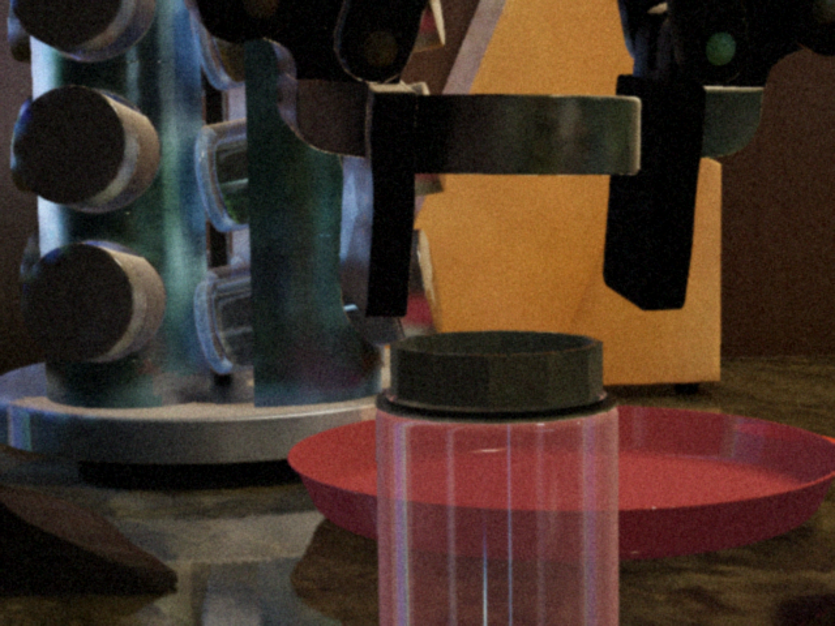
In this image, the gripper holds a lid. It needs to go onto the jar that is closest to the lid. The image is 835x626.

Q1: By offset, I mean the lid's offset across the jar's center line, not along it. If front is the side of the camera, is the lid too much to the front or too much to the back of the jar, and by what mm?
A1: Too much to the front, 10.0 mm.

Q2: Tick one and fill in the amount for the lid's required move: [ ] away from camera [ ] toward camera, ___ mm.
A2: Away from camera, 10.0 mm

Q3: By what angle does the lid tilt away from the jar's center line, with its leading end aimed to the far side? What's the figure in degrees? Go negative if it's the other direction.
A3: 0.1

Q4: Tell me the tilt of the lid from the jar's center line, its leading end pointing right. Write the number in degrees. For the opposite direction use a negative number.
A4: -1.2

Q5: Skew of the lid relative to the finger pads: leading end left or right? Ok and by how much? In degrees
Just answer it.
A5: 0.3° left

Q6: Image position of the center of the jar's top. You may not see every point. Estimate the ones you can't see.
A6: (495, 342)

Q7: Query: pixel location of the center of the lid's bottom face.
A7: (509, 172)

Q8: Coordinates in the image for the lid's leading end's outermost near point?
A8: (510, 175)

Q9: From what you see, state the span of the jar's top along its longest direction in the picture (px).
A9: 210

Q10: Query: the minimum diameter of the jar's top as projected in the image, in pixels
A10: 25

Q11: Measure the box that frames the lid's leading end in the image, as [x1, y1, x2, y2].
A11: [381, 170, 639, 175]

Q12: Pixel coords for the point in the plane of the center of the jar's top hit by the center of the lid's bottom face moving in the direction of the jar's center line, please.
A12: (511, 348)

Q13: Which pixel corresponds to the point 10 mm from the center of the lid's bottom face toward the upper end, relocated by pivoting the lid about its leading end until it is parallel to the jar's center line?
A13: (509, 113)

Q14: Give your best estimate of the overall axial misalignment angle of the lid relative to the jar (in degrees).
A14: 1.2
